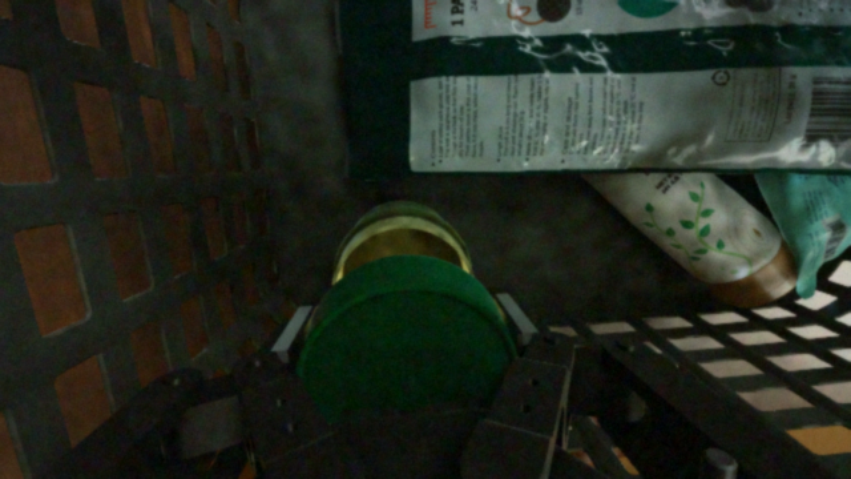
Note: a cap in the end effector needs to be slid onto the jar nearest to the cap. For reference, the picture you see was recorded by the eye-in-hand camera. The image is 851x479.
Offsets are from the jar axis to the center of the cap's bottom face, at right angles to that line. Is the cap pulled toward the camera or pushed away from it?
pushed
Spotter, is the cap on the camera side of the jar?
No
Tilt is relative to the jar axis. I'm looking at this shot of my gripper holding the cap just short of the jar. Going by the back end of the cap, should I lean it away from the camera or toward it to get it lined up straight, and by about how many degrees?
Toward the camera, 4°
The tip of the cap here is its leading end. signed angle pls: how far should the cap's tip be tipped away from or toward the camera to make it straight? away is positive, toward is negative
+4°
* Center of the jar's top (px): (404, 295)
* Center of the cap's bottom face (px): (407, 347)
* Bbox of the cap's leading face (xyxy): [308, 254, 503, 427]
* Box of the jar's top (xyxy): [331, 224, 475, 361]
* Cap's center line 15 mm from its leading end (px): (409, 373)
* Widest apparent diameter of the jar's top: 147 px
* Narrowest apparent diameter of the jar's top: 137 px
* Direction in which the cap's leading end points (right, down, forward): [-0.07, -0.27, 0.96]
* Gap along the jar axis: 29.9 mm
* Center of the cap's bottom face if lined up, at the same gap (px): (406, 325)
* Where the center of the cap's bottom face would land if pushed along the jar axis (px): (405, 313)
